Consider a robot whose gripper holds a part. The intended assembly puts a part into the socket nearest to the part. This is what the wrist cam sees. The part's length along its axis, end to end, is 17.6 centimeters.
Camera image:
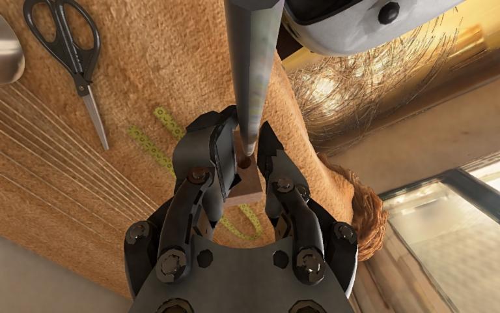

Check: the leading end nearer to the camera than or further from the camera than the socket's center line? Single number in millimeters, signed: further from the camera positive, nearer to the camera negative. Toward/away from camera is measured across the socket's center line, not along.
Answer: +10.8

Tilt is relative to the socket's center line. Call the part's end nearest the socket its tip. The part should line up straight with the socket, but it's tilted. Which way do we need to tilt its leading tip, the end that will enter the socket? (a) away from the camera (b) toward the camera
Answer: b

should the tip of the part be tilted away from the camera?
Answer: no

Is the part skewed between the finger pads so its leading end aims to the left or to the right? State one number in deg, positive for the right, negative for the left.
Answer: -1.0
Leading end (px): [248, 151]
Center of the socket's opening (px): [243, 162]
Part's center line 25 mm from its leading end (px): [248, 147]
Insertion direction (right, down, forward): [-0.01, 0.43, 0.90]
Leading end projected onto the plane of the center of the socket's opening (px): [248, 153]
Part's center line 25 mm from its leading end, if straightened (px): [248, 140]
